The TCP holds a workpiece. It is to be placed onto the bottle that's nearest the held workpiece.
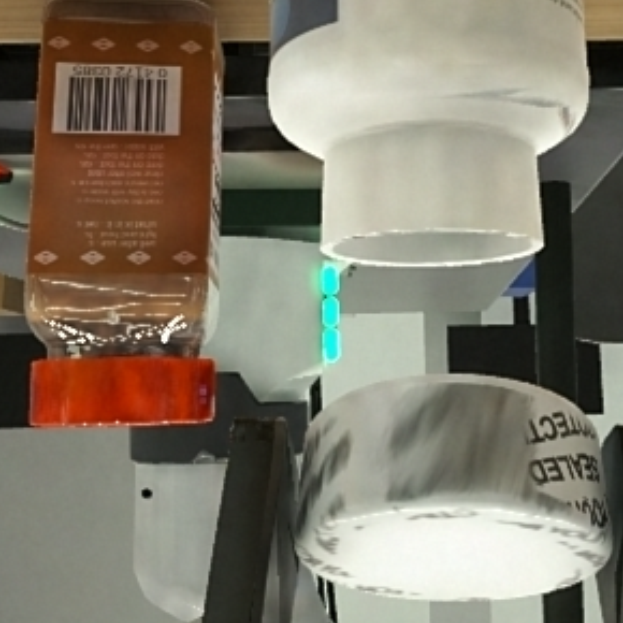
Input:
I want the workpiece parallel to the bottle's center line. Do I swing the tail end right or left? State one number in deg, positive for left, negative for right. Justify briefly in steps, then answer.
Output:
Leading end at (450, 436)
10 mm back along its center line: (451, 509)
If it were straight, that would be at (452, 513)
The difference has a component of 1.8 px left
At about 7.66 px/mm, that's 1.8 / 7.66 = 0.2 mm
Its tail end leans asin(0.2 / 10) = 1° that way, so its leading end points right
So: -1
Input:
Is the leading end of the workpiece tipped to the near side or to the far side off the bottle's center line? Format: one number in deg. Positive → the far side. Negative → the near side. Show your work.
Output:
If it were straight, the workpiece would be seen about 92° from end-on
It's seen about 66° from end-on
Its tail end leans 92 - 66 = 26° to the near side, so its leading end points to the far side
So: 26
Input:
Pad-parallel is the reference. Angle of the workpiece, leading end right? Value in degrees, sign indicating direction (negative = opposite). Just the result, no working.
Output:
1
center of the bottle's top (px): (432, 250)
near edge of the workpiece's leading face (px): (452, 367)
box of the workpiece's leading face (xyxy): [306, 369, 596, 488]
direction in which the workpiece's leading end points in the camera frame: [0.01, -0.79, 0.61]
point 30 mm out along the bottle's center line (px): (437, 470)
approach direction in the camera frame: [-0.02, -0.98, 0.20]
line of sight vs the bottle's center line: 81°
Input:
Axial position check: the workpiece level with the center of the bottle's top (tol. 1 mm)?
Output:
no
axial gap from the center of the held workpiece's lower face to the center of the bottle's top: 25.5 mm
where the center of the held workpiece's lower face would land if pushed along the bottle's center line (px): (446, 249)
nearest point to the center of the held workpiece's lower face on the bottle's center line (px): (436, 436)
